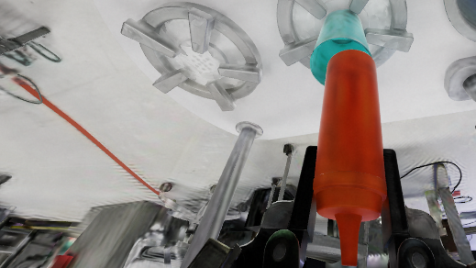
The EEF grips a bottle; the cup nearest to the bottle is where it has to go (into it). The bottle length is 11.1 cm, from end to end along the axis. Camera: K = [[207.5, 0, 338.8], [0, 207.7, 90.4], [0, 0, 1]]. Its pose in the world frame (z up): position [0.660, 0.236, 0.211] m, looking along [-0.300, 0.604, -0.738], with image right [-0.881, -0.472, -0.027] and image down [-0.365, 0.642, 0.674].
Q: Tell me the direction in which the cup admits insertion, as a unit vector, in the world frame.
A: [0.00, 0.00, -1.00]
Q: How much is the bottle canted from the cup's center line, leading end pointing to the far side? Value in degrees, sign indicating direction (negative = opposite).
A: -4
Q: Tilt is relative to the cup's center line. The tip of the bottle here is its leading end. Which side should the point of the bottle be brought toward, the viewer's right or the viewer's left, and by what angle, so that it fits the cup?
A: The viewer's left, 2°
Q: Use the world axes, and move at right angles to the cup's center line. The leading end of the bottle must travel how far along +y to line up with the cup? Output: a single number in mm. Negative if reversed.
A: 6
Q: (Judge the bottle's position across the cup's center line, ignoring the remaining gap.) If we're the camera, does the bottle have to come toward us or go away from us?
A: away from us
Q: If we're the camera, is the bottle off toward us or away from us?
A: toward us
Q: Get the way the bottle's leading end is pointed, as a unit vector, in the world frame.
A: [0.01, -0.07, -1.00]
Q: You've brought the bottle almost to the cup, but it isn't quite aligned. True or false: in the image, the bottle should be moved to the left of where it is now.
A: True
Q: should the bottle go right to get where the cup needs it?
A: no
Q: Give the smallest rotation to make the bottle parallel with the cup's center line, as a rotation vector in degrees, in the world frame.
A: [4, 0, 0]
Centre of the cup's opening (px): (341, 66)
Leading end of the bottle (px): (351, 68)
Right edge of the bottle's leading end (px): (376, 69)
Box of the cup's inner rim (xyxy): [311, 39, 371, 89]
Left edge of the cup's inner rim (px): (311, 66)
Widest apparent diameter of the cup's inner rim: 60 px
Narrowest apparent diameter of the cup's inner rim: 49 px
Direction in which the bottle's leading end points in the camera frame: [0.05, -0.72, 0.69]
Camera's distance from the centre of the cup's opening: 16.0 cm
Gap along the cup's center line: 7 mm
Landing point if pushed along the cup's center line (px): (351, 63)
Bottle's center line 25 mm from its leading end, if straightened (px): (352, 92)
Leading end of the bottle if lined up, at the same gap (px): (341, 72)
